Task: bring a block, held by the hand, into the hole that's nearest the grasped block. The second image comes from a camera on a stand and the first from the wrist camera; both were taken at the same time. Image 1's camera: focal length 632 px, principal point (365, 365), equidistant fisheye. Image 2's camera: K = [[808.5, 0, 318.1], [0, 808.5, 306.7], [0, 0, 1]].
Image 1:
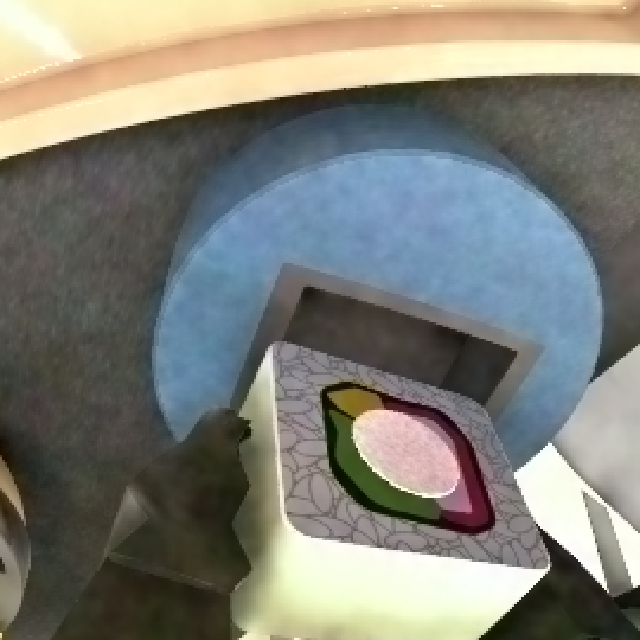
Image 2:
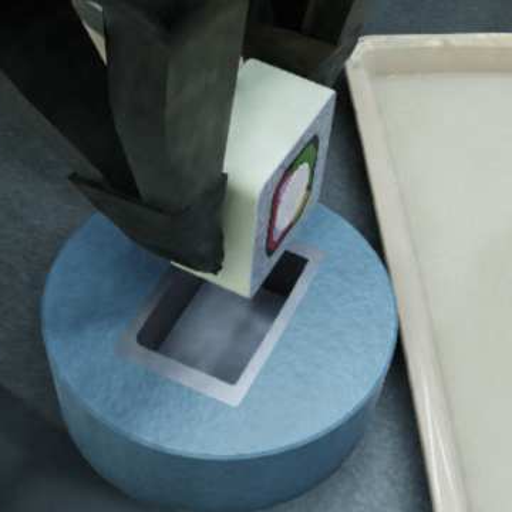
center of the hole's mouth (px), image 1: (389, 378)
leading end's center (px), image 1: (354, 419)
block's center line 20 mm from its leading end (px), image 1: (374, 514)
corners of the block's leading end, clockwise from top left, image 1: (272, 336), (479, 398), (419, 484), (226, 440)
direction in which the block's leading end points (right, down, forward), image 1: [-0.15, -0.59, 0.79]
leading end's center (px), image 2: (245, 233)
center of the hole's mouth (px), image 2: (225, 298)
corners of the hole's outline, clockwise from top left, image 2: (215, 221), (310, 259), (236, 387), (129, 341)
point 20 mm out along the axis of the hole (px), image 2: (228, 243)
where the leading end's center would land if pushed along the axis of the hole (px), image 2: (242, 272)
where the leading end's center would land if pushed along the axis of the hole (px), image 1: (343, 365)
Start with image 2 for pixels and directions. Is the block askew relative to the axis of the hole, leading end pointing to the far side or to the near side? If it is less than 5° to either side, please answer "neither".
neither
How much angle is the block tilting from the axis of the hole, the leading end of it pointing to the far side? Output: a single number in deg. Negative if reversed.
0
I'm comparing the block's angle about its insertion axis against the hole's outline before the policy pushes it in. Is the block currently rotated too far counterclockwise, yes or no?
No.
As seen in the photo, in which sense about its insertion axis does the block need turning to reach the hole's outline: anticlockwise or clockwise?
anticlockwise
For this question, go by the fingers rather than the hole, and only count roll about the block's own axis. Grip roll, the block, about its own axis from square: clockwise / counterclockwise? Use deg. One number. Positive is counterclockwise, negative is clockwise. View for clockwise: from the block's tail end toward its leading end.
5
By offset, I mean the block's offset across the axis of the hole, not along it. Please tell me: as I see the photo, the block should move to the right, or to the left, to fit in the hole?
To the left
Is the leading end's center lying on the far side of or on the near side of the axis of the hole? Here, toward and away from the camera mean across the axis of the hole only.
far side
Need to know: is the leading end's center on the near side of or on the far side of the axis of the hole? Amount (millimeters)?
far side, 8.5 mm
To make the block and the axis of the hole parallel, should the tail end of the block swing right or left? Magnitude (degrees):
0°
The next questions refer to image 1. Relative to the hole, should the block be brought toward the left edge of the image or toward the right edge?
It should be brought toward the right edge.
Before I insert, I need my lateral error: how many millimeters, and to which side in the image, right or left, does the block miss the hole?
7.5 mm, left
